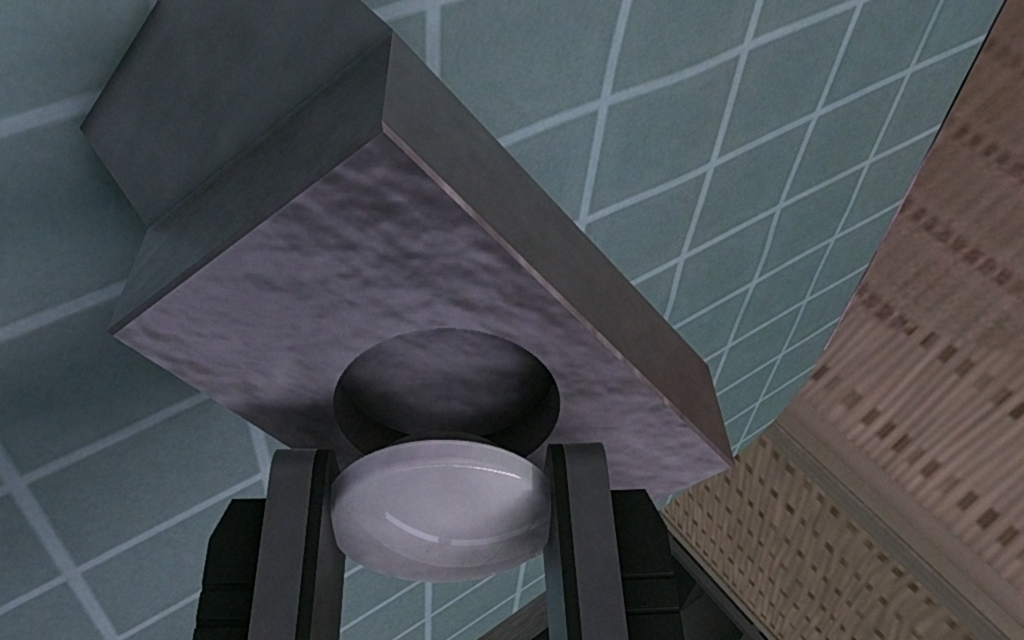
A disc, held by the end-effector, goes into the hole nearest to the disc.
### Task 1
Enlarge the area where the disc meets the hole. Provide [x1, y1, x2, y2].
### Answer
[280, 240, 660, 620]
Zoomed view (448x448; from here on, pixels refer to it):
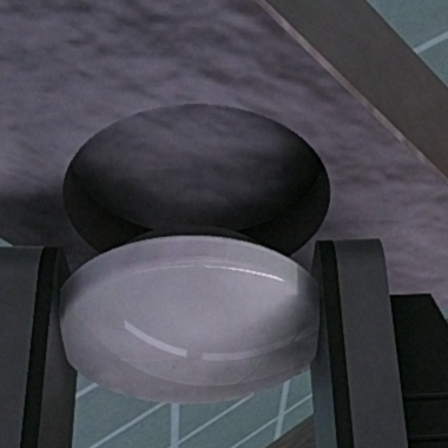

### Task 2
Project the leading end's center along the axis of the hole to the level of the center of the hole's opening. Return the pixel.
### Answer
[193, 232]

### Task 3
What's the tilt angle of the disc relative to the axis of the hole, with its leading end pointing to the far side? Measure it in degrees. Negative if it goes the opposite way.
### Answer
-3

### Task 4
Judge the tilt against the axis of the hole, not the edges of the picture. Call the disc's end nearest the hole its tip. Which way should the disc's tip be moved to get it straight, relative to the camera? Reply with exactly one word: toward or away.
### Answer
away

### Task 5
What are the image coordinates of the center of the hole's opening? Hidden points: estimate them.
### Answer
[197, 199]

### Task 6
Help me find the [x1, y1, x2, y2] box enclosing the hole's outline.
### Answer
[62, 104, 329, 280]

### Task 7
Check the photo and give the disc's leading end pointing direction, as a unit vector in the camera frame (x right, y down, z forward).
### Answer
[-0.04, -0.72, 0.69]

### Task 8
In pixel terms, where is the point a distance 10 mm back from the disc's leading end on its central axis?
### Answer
[191, 355]

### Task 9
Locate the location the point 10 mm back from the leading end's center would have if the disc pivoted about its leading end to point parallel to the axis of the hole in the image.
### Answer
[190, 352]

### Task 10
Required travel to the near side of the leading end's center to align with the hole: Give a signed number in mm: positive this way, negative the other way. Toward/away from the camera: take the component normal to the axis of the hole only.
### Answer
+5.8

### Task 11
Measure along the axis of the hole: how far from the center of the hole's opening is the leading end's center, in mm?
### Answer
6.3 mm

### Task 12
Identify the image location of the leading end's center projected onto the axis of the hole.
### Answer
[196, 243]

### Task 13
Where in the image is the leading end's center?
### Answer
[192, 276]

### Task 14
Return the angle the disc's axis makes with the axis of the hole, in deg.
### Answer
3
